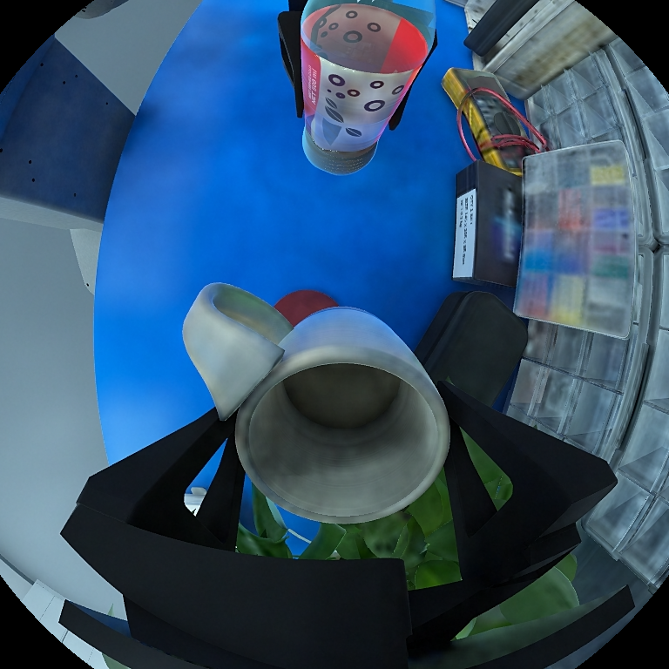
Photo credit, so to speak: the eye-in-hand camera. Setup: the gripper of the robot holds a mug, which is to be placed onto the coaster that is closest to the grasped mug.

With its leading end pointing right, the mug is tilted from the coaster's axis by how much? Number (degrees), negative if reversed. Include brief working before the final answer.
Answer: Leading end at (341, 367)
50 mm back along its center line: (343, 396)
If it were straight, that would be at (354, 394)
The difference has a component of 10.5 px left
At about 2.01 px/mm, that's 10.5 / 2.01 = 5.2 mm
Its tail end leans asin(5.2 / 50) = 6° that way, so its leading end points right
So: 6

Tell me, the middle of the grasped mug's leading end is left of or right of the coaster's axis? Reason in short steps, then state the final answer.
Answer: Leading end at (341, 367), coaster at (306, 331)
Gap along the axis ≈ 121.0 mm
Pushed straight on, it lands at (327, 336)
Its miss has a component of 21.0 px right
Scale that way ≈ 0.93 px/mm
Offset = 21.0 / 0.93 = 22.6 mm
So: Right

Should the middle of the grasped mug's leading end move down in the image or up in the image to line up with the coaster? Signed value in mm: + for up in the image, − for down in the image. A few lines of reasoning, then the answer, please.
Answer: Leading end at (341, 367), coaster at (306, 331)
Gap along the axis ≈ 121.0 mm
Pushed straight on, it lands at (327, 336)
Its miss has a component of 6.0 px down in the image
Scale that way ≈ 0.92 px/mm
Offset = 6.0 / 0.92 = 6.5 mm
So: 6.5
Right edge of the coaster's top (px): (347, 330)
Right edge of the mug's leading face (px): (401, 366)
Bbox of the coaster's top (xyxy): [266, 289, 347, 370]
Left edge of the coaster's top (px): (265, 331)
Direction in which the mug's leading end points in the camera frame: [0.00, -0.18, 0.98]
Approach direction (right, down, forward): [-0.10, -0.16, 0.98]
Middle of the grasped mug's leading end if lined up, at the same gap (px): (307, 358)
